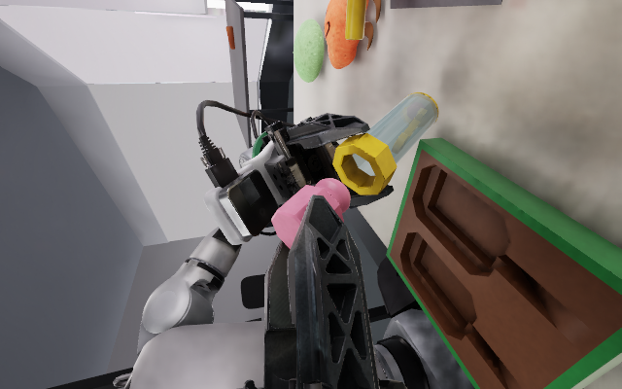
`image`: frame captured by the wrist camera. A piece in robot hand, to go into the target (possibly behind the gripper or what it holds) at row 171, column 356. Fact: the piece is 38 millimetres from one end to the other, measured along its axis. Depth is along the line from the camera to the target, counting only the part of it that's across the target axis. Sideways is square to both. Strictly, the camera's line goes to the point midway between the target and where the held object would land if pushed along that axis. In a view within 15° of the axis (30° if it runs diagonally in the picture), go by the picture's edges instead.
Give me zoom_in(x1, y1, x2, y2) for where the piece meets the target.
zoom_in(260, 130, 420, 290)
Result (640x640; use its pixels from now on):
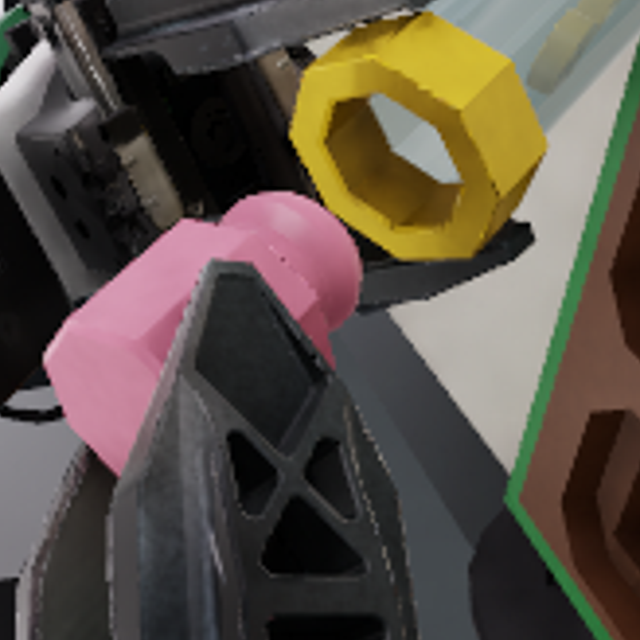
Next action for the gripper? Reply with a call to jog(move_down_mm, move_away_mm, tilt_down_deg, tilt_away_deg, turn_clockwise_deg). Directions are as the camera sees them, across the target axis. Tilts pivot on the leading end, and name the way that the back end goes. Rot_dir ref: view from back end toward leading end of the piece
jog(-0.2, 1.6, -1, 6, 0)
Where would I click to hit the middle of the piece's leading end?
(304, 248)
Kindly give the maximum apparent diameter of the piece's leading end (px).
143
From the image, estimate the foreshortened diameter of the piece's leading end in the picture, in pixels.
91
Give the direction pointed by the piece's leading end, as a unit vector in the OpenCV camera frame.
[0.60, -0.55, 0.58]
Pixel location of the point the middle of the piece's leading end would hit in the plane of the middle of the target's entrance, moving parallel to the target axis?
(393, 161)
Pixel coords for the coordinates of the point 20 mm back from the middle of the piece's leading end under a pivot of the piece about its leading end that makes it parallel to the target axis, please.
(211, 338)
